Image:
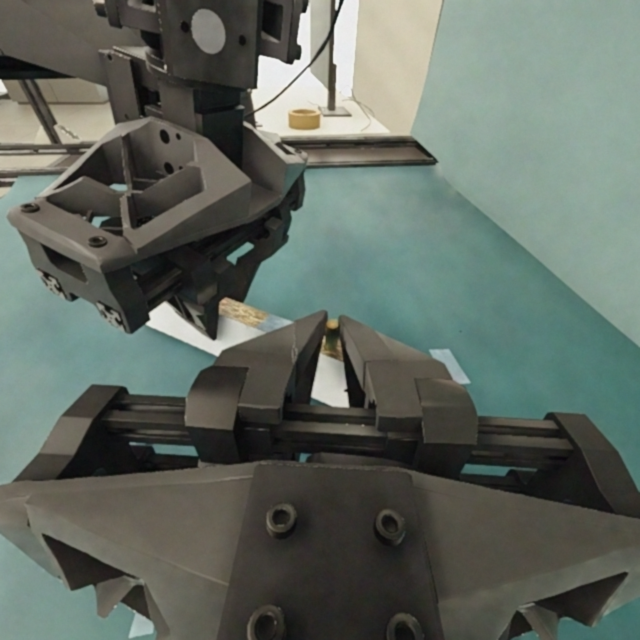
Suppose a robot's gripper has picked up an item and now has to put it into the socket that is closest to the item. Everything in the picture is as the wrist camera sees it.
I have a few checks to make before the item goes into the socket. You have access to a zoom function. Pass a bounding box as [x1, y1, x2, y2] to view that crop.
[280, 280, 380, 380]
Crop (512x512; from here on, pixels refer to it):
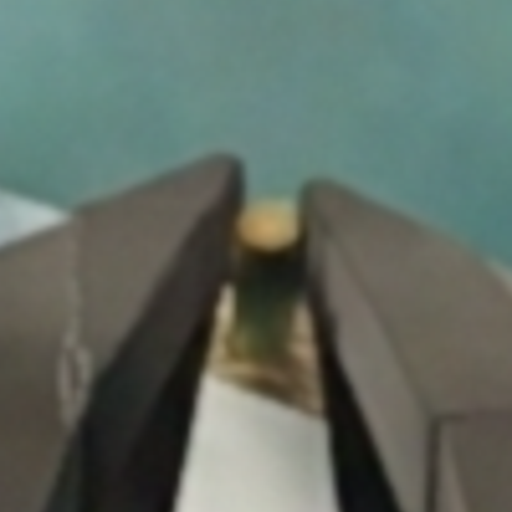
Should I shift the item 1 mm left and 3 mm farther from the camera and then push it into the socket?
Not yet. Swing the item's back end 11° farther from the camera, pivoting on its lower end. Then make that move, and slide it straight in.
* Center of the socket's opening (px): (255, 340)
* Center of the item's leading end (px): (260, 342)
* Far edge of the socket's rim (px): (257, 314)
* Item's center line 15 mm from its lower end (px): (266, 273)
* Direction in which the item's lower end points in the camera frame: [-0.01, 0.57, 0.82]
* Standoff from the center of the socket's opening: 3 mm
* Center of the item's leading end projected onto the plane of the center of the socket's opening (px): (259, 361)
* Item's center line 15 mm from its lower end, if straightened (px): (267, 253)
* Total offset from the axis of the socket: 3 mm
